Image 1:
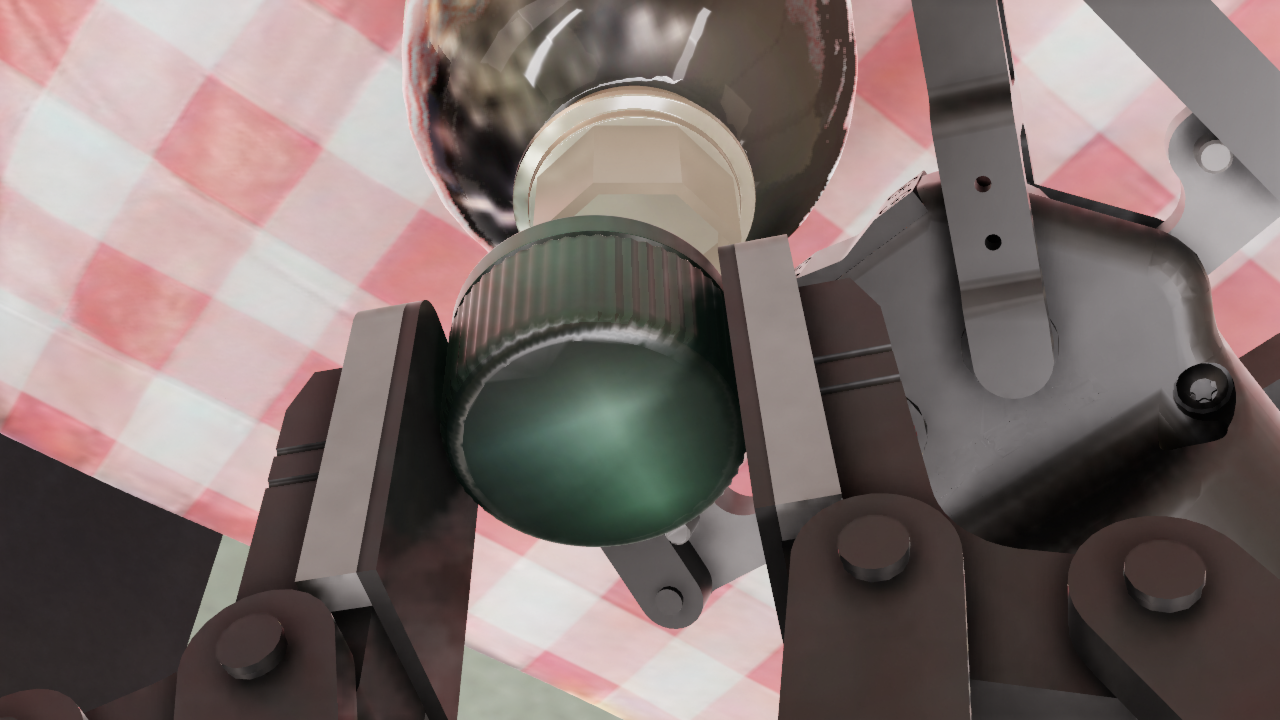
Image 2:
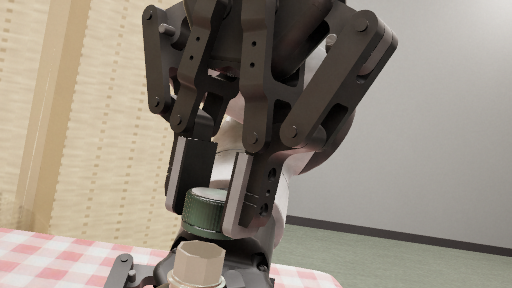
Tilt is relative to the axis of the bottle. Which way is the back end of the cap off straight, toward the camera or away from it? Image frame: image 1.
Away from the camera, by 2°.
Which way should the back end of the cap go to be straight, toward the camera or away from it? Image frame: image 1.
Toward the camera, by 2°.
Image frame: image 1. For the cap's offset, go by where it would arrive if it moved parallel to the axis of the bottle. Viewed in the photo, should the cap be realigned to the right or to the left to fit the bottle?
Right
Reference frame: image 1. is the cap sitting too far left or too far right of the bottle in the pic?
too far left
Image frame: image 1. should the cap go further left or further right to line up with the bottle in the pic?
further right
